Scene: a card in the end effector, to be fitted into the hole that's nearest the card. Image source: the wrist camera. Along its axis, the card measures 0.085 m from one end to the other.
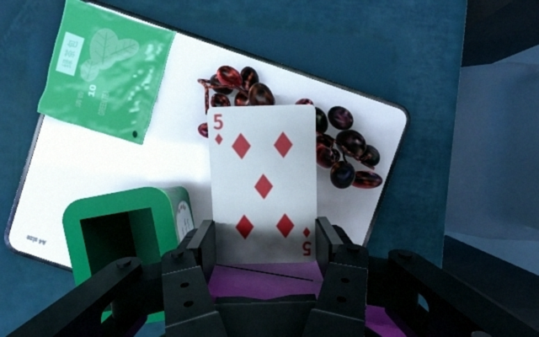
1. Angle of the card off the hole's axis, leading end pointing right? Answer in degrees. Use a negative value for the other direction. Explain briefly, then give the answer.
Leading end at [266, 263]
50 mm back along its center line: [263, 173]
If it were straight, that would be at [281, 173]
The difference has a component of 18.1 px left
At about 1.86 px/mm, that's 18.1 / 1.86 = 9.7 mm
Its back end leans asin(9.7 / 50) = 11° that way, so its leading end points right
Answer: +11

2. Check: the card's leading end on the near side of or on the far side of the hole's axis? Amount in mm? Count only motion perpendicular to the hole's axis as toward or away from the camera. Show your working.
Leading end at [266, 263], hole at [264, 272]
Gap along the axis ≈ 8.2 mm
Pushed straight in, it lands at [264, 277]
Its miss has a component of 5.3 px to the near side
Scale that way ≈ 0.78 px/mm
Offset = 5.3 / 0.78 = 6.8 mm
Answer: 6.8 mm to the near side

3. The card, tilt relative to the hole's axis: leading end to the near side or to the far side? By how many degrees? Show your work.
If it were straight, the card would be seen about 68° from end-on
It's seen about 64° from end-on
Its back end leans 68 - 64 = 4° to the near side, so its leading end points to the far side
Answer: 4° to the far side

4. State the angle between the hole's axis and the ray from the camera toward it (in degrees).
66

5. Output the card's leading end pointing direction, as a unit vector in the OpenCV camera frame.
[0.03, 0.99, 0.11]

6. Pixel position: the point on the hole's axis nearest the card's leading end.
[266, 258]
